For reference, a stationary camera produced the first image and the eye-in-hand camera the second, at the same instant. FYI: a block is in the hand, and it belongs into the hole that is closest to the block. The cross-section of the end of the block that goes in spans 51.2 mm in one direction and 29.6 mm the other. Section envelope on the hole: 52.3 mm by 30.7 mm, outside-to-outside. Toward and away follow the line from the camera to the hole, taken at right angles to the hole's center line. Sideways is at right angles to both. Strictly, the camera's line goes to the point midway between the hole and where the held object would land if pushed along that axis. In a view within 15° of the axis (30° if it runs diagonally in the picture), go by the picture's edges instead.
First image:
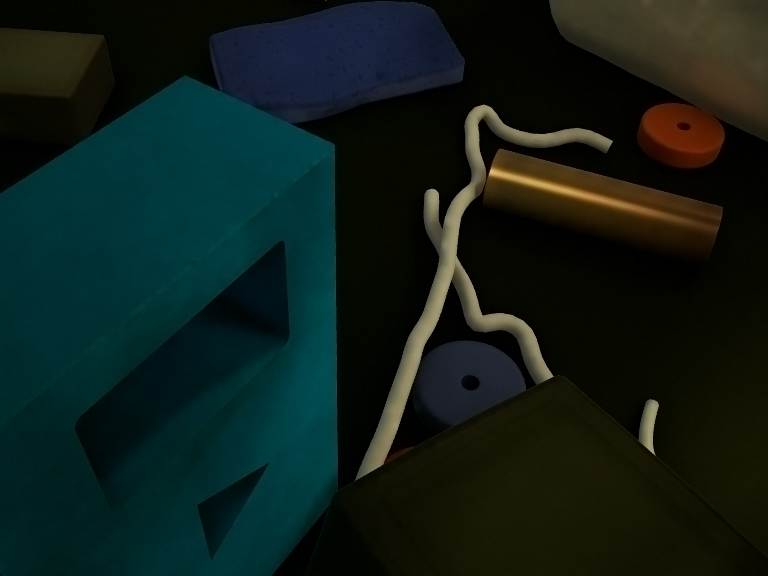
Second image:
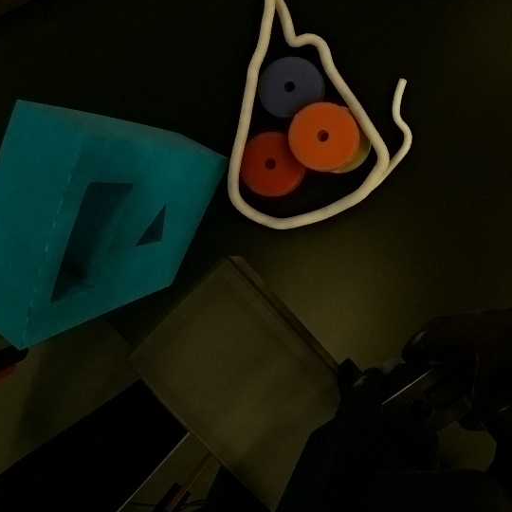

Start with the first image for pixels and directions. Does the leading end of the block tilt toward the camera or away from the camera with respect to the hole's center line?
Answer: away
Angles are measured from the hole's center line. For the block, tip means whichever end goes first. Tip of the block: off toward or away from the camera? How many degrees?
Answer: Away, 8°
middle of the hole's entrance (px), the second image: x=91, y=241
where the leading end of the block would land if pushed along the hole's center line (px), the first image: x=206, y=341
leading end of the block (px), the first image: x=430, y=478
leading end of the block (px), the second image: x=181, y=301
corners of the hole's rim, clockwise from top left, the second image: x=89, y=182, x=135, y=182, x=94, y=288, x=49, y=303
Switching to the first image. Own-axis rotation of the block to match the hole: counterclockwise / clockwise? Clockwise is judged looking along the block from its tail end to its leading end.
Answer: counterclockwise
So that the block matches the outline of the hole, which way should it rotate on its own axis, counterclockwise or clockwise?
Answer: counterclockwise
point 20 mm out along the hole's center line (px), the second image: x=127, y=265
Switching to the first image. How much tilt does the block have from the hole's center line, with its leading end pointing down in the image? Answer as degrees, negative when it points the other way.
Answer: -16
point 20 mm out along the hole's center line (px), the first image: x=283, y=427
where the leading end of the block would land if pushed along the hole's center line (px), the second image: x=83, y=236
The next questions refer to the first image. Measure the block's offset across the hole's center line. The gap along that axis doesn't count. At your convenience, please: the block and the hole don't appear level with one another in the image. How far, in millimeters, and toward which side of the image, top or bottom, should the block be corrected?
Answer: Toward the bottom, 5.7 mm
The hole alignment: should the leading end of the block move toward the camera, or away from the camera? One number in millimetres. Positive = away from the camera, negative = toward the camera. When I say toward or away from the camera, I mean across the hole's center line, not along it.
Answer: +4.6
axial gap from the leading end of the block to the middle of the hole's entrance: 48.7 mm
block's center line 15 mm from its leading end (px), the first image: x=493, y=548
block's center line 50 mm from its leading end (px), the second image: x=276, y=406
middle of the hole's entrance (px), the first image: x=199, y=374
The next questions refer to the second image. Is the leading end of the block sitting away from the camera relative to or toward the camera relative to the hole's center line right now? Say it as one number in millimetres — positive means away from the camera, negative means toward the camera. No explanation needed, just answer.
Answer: -7.3
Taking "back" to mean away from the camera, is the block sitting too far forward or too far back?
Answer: too far forward
